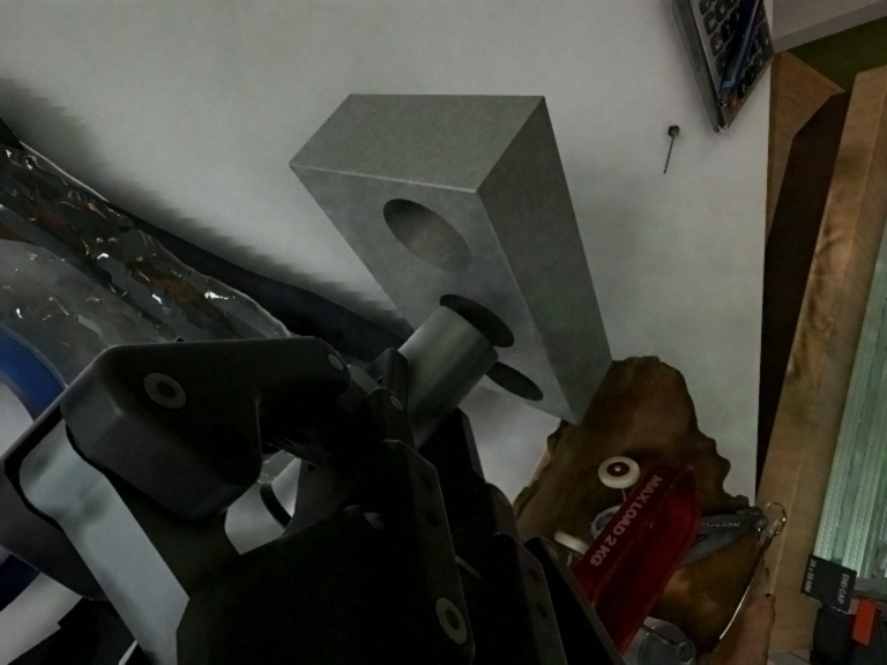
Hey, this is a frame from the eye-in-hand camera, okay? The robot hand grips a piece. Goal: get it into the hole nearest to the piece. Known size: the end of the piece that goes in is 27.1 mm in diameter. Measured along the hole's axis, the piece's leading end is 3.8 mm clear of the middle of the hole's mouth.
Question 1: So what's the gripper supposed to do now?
Swing the piece's tail end 9.4 deg right and 9.7 deg towards the camera, pivoting on its leading end. Shift the piece 1.5 mm towards the camera. Then guide it straight in.
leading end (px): (469, 331)
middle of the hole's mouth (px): (476, 321)
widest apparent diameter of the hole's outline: 86 px
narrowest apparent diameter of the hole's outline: 31 px
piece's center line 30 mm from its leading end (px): (409, 397)
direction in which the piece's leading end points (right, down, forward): [0.67, -0.73, 0.14]
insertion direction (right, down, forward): [0.52, -0.79, 0.31]
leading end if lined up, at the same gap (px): (470, 330)
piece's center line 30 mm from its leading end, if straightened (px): (422, 405)
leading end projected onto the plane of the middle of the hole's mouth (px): (475, 323)
